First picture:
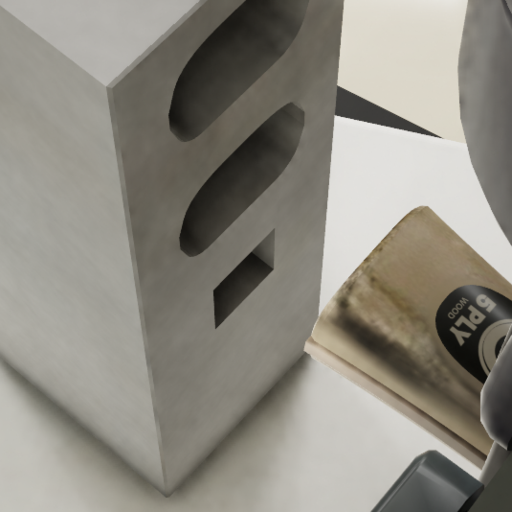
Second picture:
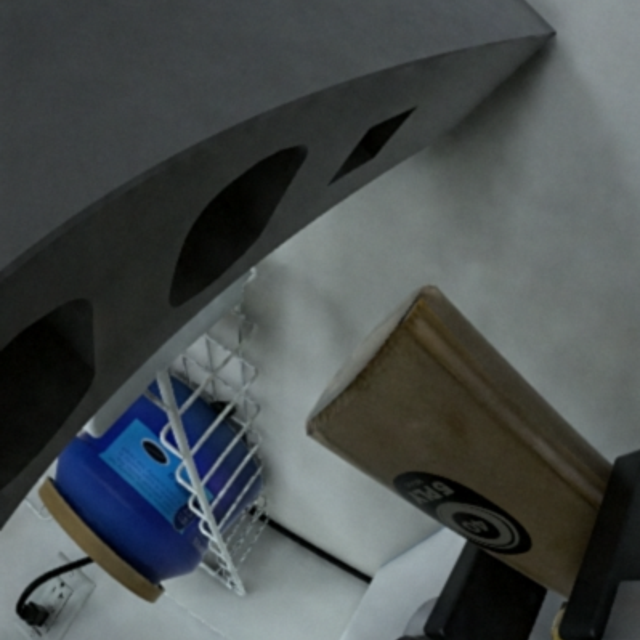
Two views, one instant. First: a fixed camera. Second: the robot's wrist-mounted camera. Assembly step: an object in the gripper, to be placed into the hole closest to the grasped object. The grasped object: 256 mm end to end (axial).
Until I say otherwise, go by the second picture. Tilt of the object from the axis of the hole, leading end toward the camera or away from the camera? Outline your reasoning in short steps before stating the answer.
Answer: If it were straight, the object would be seen about 94° from end-on
It's seen about 96° from end-on
Its tail end leans 96 - 94 = 2° away from the camera, so its leading end points toward the camera
=> Toward
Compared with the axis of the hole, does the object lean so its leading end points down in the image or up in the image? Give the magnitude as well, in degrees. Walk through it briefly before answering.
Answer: Leading end at [356, 356]
50 mm back along its center line: [560, 522]
If it were straight, that would be at [555, 538]
The difference has a component of 15.5 px up in the image
At about 5.14 px/mm, that's 15.5 / 5.14 = 3.0 mm
Its tail end leans asin(3.0 / 50) = 3° that way, so its leading end points down in the image
=> Down, 3°
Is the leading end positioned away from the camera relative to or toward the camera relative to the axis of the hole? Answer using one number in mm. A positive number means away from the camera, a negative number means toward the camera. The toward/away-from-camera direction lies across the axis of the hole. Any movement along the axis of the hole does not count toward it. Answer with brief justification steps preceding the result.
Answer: The second picture: leading end at [356, 356], hole at [234, 229]
The first picture: leading end at [362, 275], hole at [243, 179]
Let g be the gap along the axis, d the offset away from the second picture's camera, and s the offset downward in the second picture
s ≈ 0.6 mm
In the second picture it looks 27.7 mm out along the axis: 0.96 g + 0.28 d = 27.7
In the first picture it looks 0.6 mm across the axis (down is positive): 0.98 d + 0.22 s = 0.6
Solving: g = 28.7 mm, d = 0.5 mm
=> +0.5
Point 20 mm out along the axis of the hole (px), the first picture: [327, 244]
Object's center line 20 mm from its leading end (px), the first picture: [450, 346]
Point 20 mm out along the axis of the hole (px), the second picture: [319, 315]
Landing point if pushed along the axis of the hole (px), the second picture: [231, 232]
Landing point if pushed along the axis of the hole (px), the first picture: [240, 182]
